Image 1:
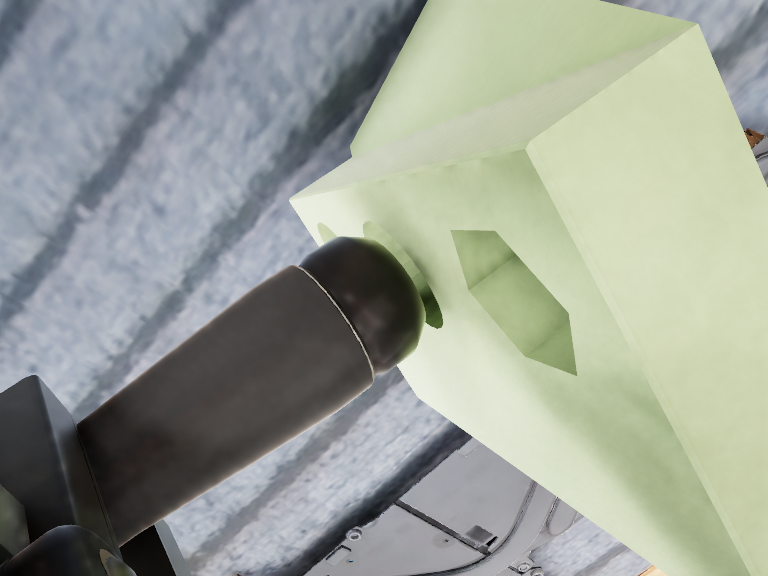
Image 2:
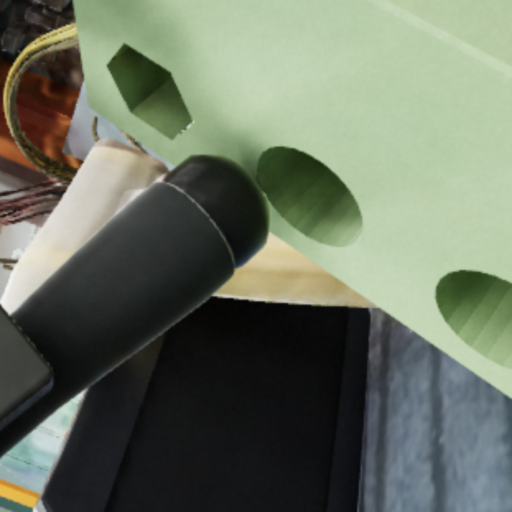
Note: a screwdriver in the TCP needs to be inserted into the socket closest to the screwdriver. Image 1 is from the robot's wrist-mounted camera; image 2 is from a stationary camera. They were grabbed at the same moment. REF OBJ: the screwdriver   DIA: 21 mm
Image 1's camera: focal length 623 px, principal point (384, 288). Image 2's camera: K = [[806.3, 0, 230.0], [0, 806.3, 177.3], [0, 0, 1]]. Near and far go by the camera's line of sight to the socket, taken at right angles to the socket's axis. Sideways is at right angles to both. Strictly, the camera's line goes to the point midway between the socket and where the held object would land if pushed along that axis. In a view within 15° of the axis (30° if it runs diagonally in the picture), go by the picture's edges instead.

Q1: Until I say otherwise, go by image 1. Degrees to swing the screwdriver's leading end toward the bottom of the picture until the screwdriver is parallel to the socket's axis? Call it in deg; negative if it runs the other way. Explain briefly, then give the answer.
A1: Leading end at (399, 277)
30 mm back along its center line: (229, 394)
If it were straight, that would be at (232, 397)
The difference has a component of 3.5 px toward the top of the picture
At about 7.17 px/mm, that's 3.5 / 7.17 = 0.5 mm
Its back end leans asin(0.5 / 30) = 1° that way, so its leading end points toward the bottom of the picture
So: -1

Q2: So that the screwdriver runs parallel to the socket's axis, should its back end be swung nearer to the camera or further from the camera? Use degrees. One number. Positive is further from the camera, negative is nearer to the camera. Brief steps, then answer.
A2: If it were straight, the screwdriver would be seen about 76° from end-on
It's seen about 70° from end-on
Its back end leans 76 - 70 = 6° nearer to the camera, so its leading end points further from the camera
So: 6

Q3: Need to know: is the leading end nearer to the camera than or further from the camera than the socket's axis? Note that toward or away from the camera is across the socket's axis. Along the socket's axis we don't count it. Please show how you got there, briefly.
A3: Image 1: leading end at (399, 277), socket at (401, 275)
Image 2: leading end at (245, 186), socket at (308, 198)
Let g be the gap along the axis, d the offset away from image 1's camera, and s the offset downward in image 1
s ≈ 0.0 mm
In image 1 it looks 0.4 mm out along the axis: 0.97 g + 0.24 d = 0.4
In image 2 it looks -9.7 mm across the axis (right is positive): 0.84 d - 0.54 s = -9.7
Solving: g = 3.3 mm, d = -11.5 mm
So: nearer
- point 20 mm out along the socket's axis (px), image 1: (305, 344)
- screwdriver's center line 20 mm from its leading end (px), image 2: (162, 255)
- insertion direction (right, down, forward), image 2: [0.62, -0.61, 0.48]
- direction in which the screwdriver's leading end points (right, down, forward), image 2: [0.71, -0.58, 0.41]
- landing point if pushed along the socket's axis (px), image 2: (256, 174)
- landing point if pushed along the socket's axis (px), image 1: (416, 265)
